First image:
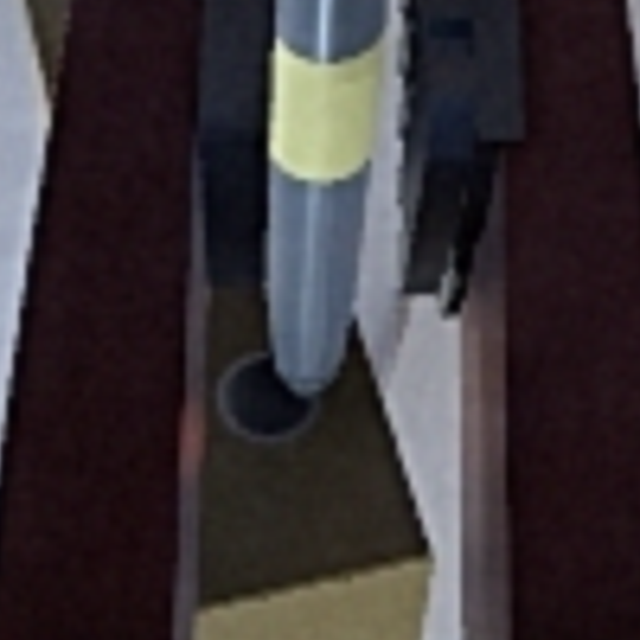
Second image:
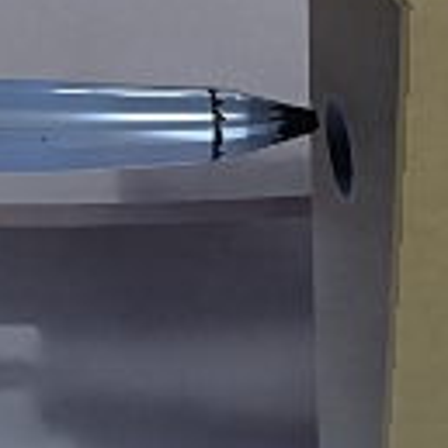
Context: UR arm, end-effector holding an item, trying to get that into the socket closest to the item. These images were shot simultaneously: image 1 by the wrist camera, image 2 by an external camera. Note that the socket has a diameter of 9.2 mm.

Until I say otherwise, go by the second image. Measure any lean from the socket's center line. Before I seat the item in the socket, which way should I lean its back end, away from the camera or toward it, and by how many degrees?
Away from the camera, by 5 degrees.

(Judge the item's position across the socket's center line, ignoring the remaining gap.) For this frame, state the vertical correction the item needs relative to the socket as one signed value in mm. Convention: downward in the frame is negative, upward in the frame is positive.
-2.9 mm

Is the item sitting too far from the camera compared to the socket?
Yes

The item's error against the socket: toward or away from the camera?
Away

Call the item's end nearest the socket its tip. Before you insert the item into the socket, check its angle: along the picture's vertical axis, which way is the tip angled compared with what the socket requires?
Down
